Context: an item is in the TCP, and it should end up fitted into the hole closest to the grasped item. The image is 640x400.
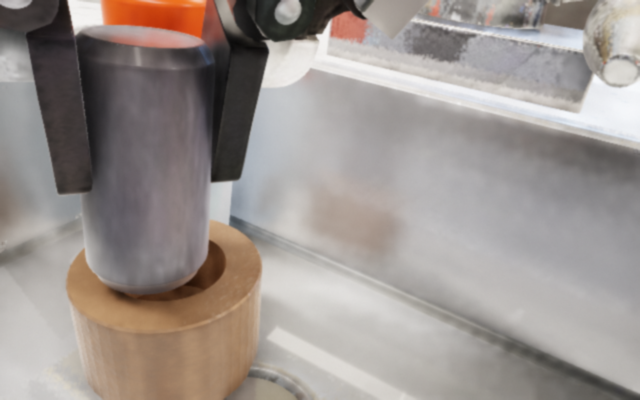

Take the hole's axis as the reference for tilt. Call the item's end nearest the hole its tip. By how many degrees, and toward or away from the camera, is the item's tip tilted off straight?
2 degrees, toward the camera.
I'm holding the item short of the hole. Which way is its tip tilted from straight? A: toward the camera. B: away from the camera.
A
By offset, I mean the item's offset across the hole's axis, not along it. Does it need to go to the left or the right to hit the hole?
right
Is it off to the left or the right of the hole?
left
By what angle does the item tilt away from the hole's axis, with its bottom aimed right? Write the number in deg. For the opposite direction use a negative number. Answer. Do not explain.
-3
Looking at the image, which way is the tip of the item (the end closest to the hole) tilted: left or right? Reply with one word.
left
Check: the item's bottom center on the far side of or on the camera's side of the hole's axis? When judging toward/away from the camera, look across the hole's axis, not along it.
camera's side
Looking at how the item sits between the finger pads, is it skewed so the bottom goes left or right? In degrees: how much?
left, 1°
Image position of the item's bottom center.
(149, 264)
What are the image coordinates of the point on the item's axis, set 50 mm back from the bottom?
(145, 58)
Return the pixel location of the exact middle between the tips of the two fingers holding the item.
(147, 166)
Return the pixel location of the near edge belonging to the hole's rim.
(173, 300)
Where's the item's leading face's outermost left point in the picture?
(94, 268)
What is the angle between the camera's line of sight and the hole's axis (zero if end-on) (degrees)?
53°
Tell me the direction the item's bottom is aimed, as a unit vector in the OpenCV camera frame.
[-0.15, 0.88, 0.44]
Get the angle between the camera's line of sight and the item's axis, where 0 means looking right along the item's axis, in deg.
55°
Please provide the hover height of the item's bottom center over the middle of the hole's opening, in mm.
1.9 mm
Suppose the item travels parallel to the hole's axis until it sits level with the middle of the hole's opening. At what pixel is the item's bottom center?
(150, 270)
